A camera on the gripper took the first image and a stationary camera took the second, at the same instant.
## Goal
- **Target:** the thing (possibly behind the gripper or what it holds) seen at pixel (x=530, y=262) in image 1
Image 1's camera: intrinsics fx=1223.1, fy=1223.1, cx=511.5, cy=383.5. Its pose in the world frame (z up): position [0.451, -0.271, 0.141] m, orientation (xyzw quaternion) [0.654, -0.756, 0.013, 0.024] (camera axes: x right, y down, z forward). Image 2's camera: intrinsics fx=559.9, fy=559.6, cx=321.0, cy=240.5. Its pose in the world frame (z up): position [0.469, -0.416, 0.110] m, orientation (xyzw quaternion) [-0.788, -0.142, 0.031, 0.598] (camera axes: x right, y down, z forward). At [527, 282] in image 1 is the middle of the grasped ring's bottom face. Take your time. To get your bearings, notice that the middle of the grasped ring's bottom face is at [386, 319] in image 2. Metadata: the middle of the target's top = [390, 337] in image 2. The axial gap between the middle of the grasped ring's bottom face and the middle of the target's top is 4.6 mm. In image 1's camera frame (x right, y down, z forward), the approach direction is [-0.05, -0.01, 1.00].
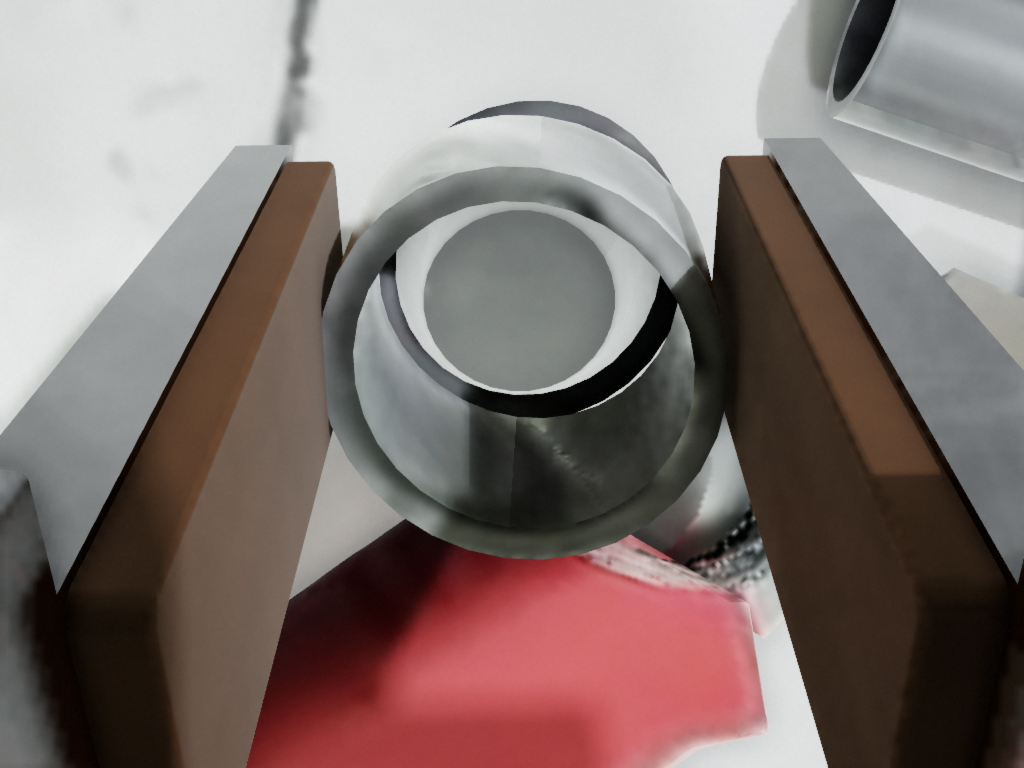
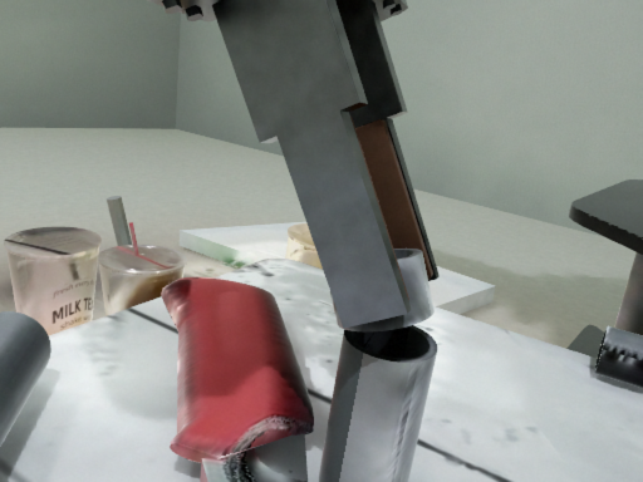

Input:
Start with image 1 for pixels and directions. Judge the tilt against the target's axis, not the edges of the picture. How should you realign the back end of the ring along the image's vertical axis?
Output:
Tilt it up

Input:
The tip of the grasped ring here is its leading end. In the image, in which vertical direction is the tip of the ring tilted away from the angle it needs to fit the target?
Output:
Up

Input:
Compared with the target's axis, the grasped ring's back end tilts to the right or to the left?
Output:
left

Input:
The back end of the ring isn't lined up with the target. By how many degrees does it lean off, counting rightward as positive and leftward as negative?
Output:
-4°

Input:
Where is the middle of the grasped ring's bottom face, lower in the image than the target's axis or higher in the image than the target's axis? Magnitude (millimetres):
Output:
2 mm lower
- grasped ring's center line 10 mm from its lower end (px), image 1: [527, 325]
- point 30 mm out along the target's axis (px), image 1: [568, 213]
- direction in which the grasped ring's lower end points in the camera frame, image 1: [0.02, -0.36, 0.93]
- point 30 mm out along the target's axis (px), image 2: [408, 229]
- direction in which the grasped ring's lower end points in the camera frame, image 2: [0.18, 0.98, 0.08]
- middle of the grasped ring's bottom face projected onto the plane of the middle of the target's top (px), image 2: [383, 334]
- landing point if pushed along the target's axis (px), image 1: [523, 286]

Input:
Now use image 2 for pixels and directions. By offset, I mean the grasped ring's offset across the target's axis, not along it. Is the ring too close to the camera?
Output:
No.

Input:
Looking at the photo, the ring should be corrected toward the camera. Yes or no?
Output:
Yes
